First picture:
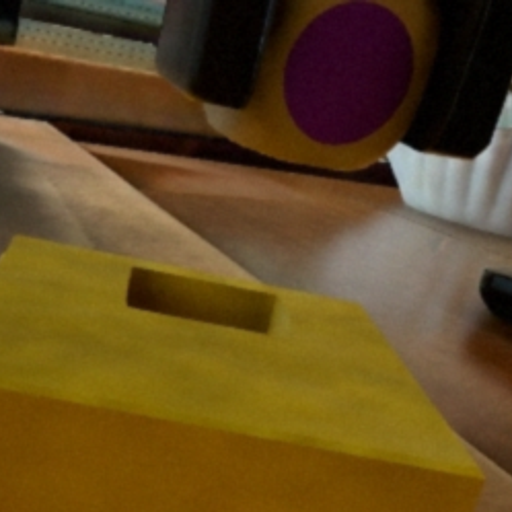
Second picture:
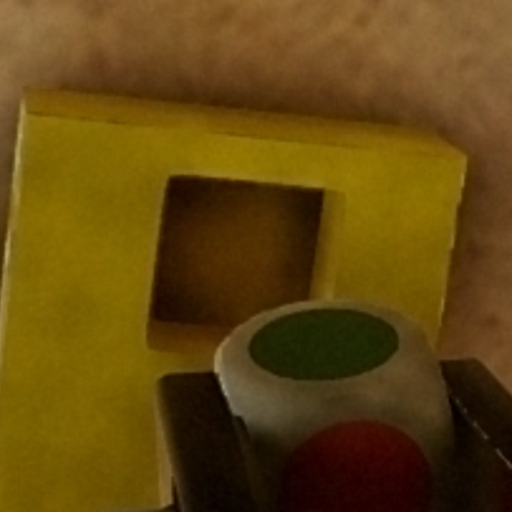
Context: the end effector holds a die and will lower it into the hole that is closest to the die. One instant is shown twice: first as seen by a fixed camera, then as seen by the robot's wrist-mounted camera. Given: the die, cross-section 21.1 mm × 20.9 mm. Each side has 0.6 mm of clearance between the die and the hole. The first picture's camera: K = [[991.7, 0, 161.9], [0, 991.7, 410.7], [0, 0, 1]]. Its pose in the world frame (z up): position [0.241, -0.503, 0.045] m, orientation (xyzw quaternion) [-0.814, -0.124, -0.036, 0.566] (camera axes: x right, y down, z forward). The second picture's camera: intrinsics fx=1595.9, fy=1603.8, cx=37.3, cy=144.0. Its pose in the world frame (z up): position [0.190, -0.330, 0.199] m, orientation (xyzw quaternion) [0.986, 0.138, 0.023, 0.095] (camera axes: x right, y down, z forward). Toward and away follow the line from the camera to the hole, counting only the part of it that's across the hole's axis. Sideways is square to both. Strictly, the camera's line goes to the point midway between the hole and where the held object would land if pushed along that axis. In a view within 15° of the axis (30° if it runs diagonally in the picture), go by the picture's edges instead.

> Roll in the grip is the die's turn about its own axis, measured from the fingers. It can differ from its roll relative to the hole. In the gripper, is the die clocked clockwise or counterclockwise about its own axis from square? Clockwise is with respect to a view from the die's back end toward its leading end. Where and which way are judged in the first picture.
Counterclockwise

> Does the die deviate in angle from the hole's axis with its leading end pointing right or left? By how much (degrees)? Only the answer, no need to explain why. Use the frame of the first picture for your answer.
Left, 3°

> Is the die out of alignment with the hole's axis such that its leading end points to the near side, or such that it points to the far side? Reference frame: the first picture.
Far side

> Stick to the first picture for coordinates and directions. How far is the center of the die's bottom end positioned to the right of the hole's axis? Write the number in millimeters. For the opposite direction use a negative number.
5.3

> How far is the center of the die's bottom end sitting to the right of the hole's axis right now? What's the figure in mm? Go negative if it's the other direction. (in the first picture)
5.3

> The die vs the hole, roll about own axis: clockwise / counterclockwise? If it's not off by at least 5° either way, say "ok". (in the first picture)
Counterclockwise

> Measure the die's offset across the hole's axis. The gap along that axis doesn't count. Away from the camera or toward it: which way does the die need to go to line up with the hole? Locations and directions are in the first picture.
away

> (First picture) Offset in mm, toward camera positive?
5.3 mm
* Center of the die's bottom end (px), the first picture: (288, 143)
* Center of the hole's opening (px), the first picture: (208, 300)
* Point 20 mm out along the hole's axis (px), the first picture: (242, 151)
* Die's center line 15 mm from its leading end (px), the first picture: (325, 14)
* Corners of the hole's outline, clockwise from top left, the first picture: (129, 265), (278, 295), (299, 340), (125, 306)
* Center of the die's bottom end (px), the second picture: (310, 385)
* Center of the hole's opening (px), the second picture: (245, 271)
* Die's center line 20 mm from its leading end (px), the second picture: (350, 482)
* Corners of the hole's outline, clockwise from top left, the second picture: (166, 172), (348, 190), (322, 367), (143, 350)
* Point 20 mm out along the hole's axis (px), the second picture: (272, 321)
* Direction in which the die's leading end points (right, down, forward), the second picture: [-0.03, -0.33, 0.94]
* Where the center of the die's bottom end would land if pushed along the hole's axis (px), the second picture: (276, 321)
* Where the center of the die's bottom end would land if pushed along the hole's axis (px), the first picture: (245, 319)
